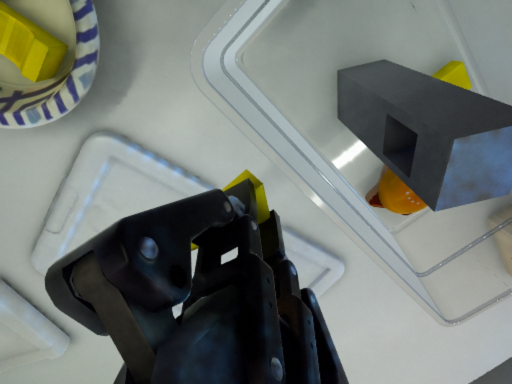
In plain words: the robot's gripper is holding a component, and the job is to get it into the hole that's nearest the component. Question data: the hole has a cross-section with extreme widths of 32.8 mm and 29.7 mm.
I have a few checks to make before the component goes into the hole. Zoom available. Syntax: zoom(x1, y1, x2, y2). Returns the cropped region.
zoom(210, 20, 490, 300)
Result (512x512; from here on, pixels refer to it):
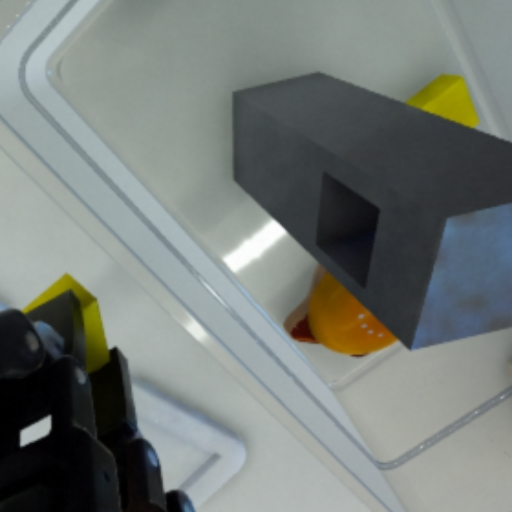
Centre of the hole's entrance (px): (343, 228)
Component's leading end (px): (89, 316)
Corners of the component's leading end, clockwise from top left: (67, 271), (97, 297), (112, 365), (82, 331)
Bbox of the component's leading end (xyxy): [67, 271, 112, 365]
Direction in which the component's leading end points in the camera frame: [0.91, -0.34, 0.23]
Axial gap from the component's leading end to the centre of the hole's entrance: 91 mm
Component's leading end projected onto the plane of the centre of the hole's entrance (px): (345, 257)
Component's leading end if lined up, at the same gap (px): (83, 289)

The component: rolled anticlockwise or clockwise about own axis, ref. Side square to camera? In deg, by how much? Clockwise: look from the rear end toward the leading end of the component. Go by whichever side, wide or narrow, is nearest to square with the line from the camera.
Clockwise, 28°

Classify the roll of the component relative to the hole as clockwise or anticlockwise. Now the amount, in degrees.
Anticlockwise, 10°

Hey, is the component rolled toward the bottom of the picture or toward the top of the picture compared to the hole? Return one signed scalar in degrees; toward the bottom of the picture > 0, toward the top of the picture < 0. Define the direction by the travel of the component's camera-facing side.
-10

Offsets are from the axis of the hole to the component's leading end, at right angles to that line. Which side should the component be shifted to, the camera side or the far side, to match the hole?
The camera side, 3 mm.

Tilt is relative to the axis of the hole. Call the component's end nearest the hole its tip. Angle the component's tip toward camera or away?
toward

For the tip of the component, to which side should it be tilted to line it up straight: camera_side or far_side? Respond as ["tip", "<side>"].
["tip", "camera_side"]
